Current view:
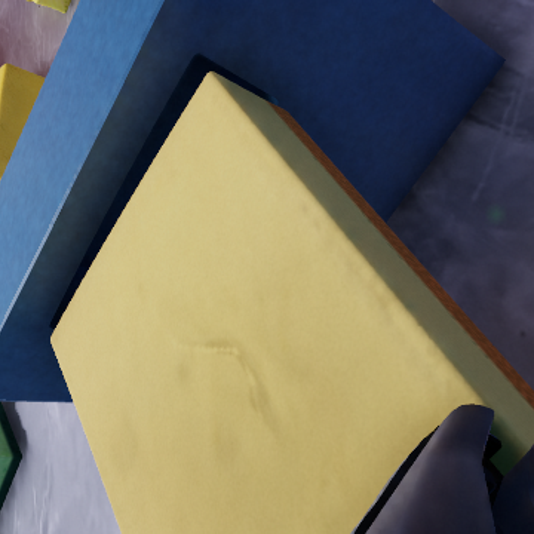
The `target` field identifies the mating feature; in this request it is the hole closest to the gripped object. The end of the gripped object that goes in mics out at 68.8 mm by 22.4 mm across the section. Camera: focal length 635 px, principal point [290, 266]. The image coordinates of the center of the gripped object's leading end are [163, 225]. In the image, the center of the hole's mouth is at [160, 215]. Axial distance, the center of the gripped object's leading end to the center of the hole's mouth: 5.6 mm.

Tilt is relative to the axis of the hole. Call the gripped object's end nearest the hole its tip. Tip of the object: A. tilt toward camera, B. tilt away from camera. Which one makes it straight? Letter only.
B
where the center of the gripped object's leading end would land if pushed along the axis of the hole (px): [154, 210]

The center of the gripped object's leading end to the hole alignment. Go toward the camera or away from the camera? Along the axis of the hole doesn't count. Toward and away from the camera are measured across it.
away

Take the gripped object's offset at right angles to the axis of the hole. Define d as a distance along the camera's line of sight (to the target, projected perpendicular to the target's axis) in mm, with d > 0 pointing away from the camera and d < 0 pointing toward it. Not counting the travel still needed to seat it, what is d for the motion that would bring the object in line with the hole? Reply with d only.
2
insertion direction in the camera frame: [-0.45, -0.62, 0.64]
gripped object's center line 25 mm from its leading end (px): [212, 312]

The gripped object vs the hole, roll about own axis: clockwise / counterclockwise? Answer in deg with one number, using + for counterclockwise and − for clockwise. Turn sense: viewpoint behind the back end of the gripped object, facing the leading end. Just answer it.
0
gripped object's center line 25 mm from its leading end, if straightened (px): [208, 306]
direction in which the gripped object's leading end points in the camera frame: [-0.48, -0.67, 0.57]
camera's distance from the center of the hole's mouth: 14.0 cm
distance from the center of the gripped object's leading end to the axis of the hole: 0.002 m
